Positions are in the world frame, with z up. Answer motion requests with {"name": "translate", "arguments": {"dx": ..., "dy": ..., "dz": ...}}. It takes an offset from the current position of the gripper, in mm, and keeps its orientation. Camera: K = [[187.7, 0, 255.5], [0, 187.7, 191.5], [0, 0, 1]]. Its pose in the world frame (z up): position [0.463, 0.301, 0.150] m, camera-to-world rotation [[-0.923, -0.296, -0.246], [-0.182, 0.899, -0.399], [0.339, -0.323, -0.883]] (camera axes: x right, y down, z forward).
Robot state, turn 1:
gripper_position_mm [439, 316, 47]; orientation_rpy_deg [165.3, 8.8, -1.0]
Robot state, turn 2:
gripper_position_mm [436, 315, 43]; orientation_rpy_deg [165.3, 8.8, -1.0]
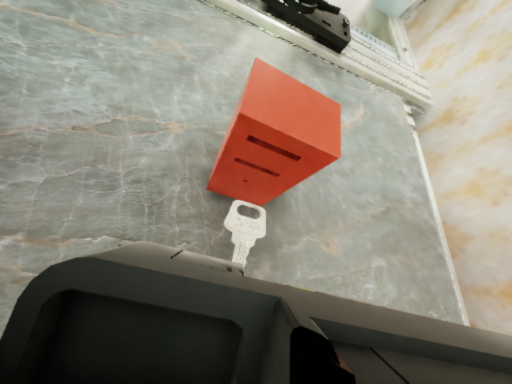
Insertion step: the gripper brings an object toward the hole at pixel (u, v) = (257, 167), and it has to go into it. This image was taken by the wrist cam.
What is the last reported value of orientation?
[165.3, 8.8, -1.0]
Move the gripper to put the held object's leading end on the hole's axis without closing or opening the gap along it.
{"name": "translate", "arguments": {"dx": 4, "dy": 0, "dz": 13}}
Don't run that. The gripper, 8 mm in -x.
{"name": "translate", "arguments": {"dx": -8, "dy": 0, "dz": 0}}
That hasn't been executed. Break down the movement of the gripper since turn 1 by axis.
[-3, -1, -4]
